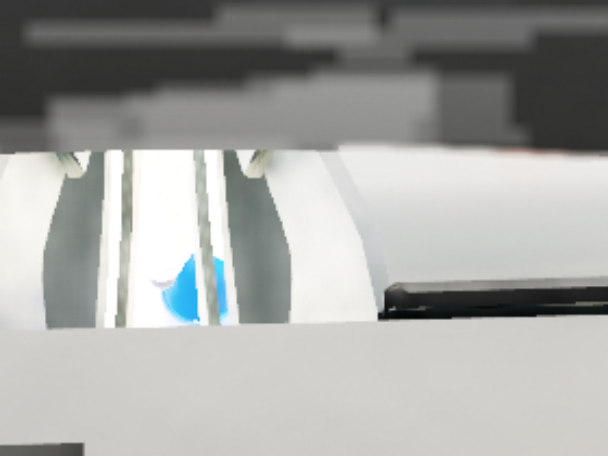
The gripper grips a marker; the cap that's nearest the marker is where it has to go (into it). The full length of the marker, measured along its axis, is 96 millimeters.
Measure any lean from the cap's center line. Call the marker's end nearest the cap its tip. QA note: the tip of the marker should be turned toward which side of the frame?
Right
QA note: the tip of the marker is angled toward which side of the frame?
Left
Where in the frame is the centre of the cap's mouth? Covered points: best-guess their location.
(199, 288)
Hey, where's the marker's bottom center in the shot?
(162, 284)
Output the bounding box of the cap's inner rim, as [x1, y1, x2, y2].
[166, 257, 233, 320]
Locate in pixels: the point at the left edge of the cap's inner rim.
(166, 293)
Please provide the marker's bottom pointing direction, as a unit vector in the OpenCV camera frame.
[0.02, 0.55, 0.84]
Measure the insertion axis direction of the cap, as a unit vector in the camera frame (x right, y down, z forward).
[0.07, 0.53, 0.85]
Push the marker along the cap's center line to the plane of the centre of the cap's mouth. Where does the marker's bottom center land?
(163, 290)
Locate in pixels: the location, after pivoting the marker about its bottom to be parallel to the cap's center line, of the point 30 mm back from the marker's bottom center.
(145, 184)
